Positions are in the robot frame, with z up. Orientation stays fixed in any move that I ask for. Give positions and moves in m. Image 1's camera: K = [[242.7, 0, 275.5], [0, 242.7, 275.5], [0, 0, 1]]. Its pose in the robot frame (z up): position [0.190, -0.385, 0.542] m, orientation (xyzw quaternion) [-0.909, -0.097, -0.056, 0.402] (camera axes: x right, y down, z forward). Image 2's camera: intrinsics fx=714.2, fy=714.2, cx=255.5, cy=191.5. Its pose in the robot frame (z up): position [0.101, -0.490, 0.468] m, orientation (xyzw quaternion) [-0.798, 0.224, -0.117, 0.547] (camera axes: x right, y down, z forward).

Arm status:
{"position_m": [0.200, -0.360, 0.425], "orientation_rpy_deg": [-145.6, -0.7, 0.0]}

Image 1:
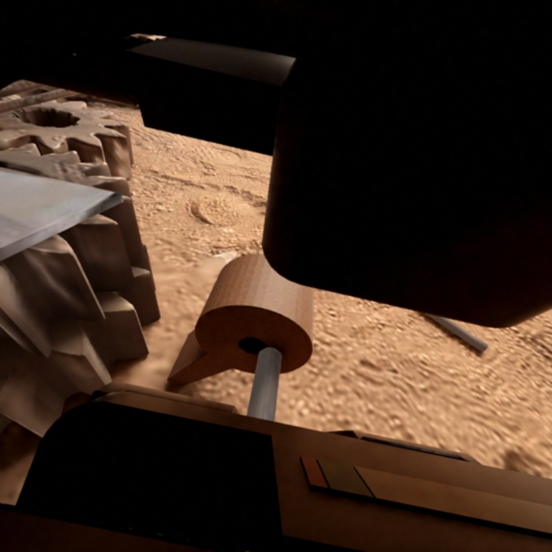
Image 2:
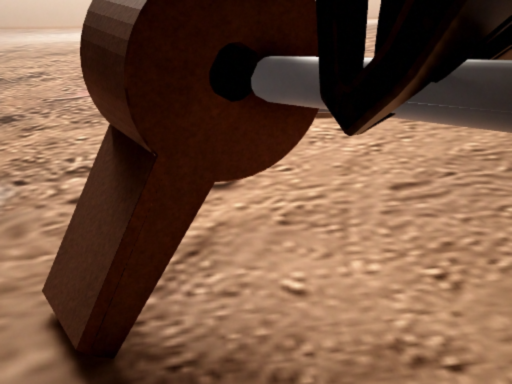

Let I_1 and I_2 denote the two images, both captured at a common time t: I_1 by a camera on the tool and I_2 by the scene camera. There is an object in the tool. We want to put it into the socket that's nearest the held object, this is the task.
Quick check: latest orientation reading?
[-145.6, -0.7, 0.0]
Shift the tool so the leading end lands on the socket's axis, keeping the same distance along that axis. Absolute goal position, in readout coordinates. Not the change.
[0.190, -0.360, 0.428]
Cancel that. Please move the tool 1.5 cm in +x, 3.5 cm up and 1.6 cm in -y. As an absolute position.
[0.215, -0.376, 0.460]
